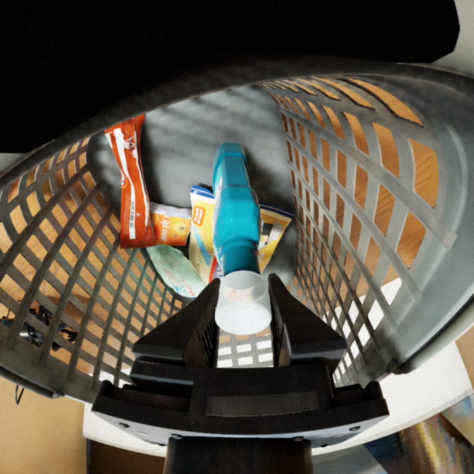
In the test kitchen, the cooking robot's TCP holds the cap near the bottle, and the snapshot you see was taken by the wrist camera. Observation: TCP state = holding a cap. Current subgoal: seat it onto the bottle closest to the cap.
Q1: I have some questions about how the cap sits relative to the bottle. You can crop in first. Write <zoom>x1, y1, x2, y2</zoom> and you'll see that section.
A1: <zoom>190, 240, 300, 350</zoom>
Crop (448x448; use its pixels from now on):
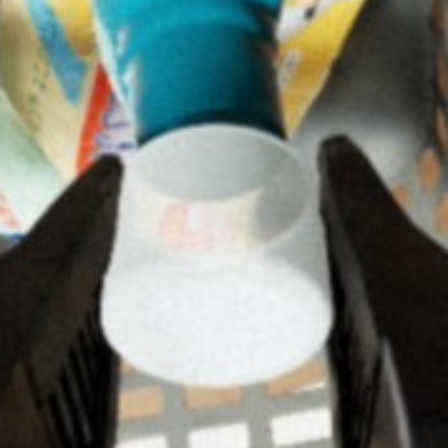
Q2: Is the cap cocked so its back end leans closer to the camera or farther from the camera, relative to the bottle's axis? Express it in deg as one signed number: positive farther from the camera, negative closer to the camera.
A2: -7
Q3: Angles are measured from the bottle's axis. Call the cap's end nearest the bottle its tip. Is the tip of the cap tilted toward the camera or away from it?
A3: away
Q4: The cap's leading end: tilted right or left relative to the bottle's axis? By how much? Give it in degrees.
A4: right, 5 degrees
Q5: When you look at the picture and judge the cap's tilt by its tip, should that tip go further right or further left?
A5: The tip should go further left.
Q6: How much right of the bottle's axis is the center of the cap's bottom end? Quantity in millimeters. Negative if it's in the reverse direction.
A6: 0
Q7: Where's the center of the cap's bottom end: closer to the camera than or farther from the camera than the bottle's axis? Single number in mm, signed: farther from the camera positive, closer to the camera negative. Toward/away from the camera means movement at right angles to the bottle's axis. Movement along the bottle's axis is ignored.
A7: 0
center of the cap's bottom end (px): (216,194)
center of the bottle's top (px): (212,162)
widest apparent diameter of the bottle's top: 154 px
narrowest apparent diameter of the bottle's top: 92 px
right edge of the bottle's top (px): (289,153)
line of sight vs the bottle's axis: 53 degrees
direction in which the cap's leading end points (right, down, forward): [0.02, -0.59, 0.81]
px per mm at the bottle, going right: 6.0
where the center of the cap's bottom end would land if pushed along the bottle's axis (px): (213,162)
